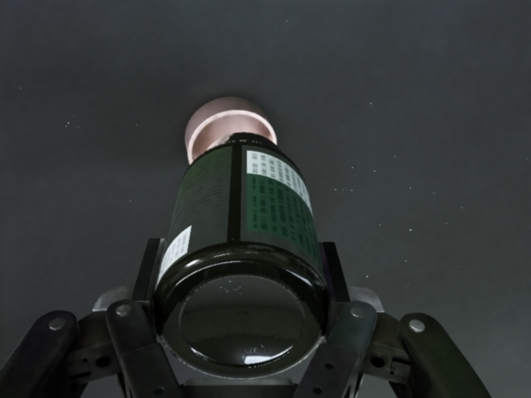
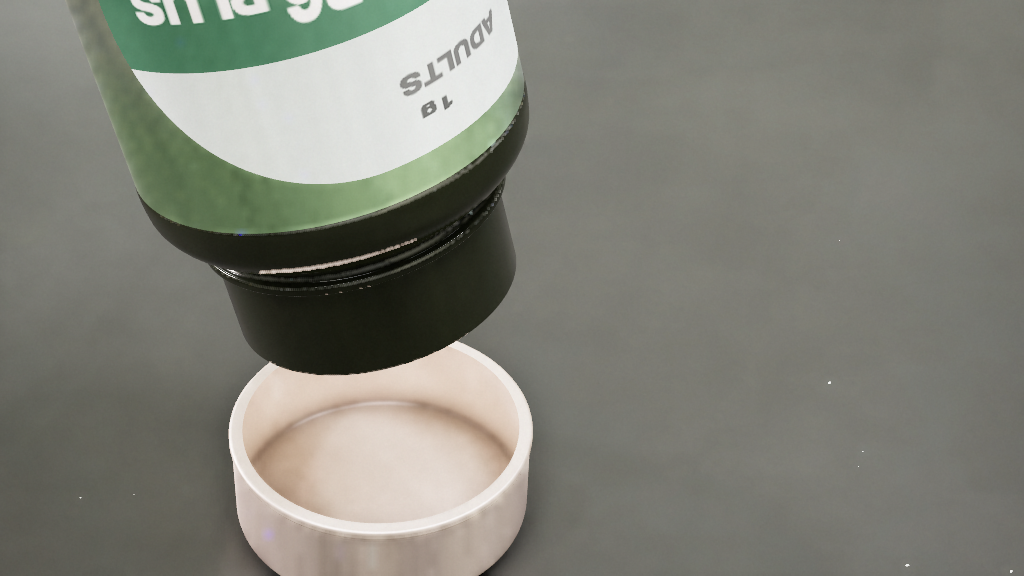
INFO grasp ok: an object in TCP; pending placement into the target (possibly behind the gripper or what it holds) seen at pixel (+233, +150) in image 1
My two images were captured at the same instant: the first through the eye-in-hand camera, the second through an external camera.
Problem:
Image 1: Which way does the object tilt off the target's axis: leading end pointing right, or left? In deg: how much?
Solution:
Right, 10 degrees
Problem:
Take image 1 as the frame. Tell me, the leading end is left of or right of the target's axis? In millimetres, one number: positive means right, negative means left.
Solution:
+1.4
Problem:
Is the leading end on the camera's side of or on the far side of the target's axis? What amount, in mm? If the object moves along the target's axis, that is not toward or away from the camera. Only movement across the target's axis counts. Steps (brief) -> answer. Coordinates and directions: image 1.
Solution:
Image 1: leading end at (243, 172), target at (233, 150)
Image 2: leading end at (378, 287), target at (381, 424)
Let g be the gap along the axis, d the offset away from image 1's camera, and s the offset to the right in image 1
s ≈ 1.4 mm
In image 1 it looks 12.9 mm out along the axis: 0.56 g + 0.83 d = 12.9
In image 2 it looks 23.0 mm out along the axis: 0.73 g - 0.6 d + 0.32 s = 23.0
Solving: g = 28.1 mm, d = -3.4 mm
=> Camera's side, 3.4 mm
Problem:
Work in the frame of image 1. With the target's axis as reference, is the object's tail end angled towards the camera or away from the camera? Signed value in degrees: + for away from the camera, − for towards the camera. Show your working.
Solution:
Leading end at (243, 172)
50 mm back along its center line: (243, 224)
If it were straight, that would be at (266, 232)
The difference has a component of 13.8 px towards the camera
At about 1.57 px/mm, that's 13.8 / 1.57 = 8.8 mm
Its tail end leans asin(8.8 / 50) = 10° that way, so its leading end points away from the camera
=> -10
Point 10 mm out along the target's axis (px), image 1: (236, 160)
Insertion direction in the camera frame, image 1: [-0.24, -0.60, 0.76]
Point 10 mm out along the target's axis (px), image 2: (381, 381)
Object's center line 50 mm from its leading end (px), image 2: (299, 25)
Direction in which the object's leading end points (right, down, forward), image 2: [0.20, 0.80, 0.56]
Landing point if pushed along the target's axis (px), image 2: (379, 410)
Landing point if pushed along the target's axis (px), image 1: (233, 145)
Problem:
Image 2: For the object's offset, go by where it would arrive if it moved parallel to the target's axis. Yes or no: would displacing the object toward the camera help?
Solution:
Yes
